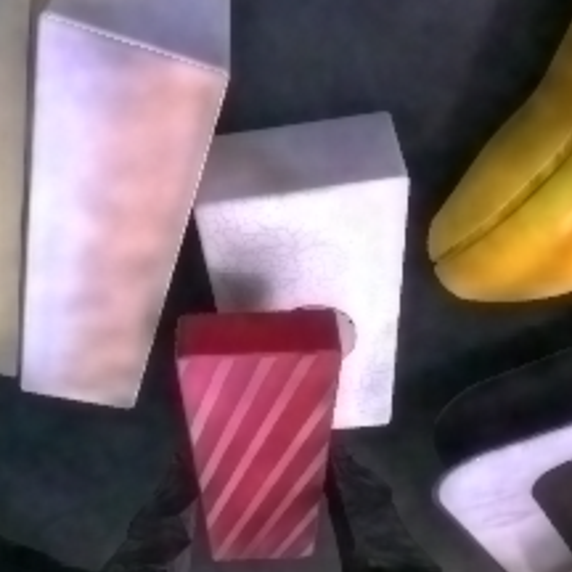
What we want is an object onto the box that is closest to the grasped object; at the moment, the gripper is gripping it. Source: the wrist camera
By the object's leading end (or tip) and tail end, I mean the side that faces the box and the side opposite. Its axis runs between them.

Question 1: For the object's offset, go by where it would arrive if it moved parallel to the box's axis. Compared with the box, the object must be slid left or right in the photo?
Right

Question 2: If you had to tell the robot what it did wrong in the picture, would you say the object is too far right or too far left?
I'd say it's too far left.

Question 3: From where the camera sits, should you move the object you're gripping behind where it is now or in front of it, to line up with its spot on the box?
In front

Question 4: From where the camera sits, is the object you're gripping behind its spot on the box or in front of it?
Behind
